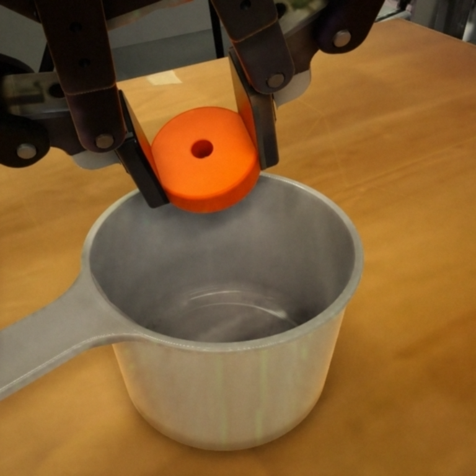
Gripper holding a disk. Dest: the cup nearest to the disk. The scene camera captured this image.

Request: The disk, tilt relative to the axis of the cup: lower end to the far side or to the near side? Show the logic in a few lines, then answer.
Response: If it were straight, the disk would be seen about 59° from end-on
It's seen about 35° from end-on
Its top leans 59 - 35 = 24° to the near side, so its lower end points to the far side
Answer: far side
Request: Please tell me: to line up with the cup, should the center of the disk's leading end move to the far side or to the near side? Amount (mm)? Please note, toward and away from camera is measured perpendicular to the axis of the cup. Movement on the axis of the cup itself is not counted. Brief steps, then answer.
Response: Lower end at (208, 166), cup at (222, 241)
Gap along the axis ≈ 8.9 mm
Pushed straight in, it lands at (209, 188)
Its miss has a component of 52.9 px to the far side
Scale that way ≈ 1.77 px/mm
Offset = 52.9 / 1.77 = 29.9 mm
Answer: 29.9 mm to the near side
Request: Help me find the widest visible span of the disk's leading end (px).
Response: 107
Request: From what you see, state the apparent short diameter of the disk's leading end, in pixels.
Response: 88
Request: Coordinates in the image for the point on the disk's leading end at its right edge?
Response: (261, 160)
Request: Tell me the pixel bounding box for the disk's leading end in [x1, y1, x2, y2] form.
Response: [156, 123, 261, 214]
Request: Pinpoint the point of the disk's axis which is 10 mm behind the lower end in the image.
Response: (202, 149)
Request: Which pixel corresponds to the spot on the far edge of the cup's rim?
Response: (219, 171)
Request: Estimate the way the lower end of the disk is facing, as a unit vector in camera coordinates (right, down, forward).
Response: [0.14, 0.44, 0.89]
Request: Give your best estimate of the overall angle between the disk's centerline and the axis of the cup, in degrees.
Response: 26
